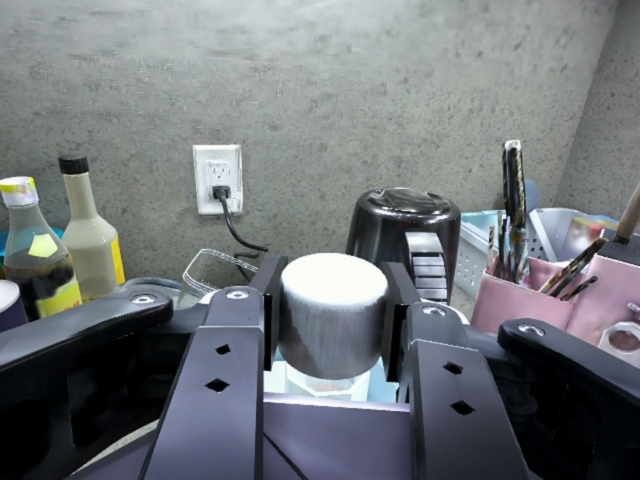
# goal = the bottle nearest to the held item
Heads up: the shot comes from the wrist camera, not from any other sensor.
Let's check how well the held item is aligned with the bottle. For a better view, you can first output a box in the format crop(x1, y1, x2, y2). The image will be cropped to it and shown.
crop(270, 220, 500, 450)
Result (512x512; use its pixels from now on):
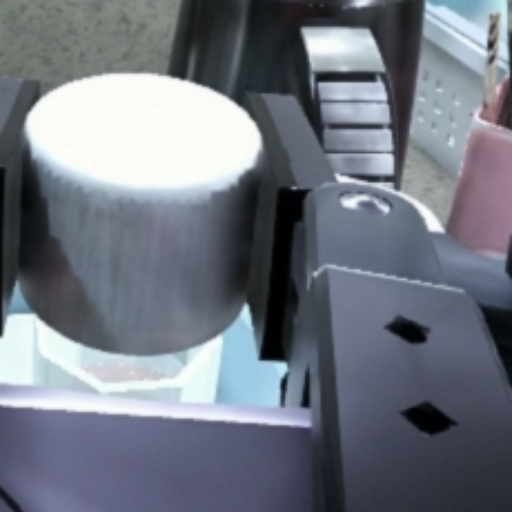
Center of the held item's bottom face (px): (132, 273)
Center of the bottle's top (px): (126, 319)
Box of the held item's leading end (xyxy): [17, 205, 247, 358]
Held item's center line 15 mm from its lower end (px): (140, 182)
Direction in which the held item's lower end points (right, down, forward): [-0.06, 0.91, 0.42]
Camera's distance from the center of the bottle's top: 12.7 cm
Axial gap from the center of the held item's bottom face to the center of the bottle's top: 6.0 mm
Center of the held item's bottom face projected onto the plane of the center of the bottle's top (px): (129, 306)
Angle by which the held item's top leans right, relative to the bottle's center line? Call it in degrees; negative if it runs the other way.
0
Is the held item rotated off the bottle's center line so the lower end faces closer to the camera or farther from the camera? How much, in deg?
0°
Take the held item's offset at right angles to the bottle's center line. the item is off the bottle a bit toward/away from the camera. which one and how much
away, 2.6 mm
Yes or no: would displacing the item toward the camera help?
Yes
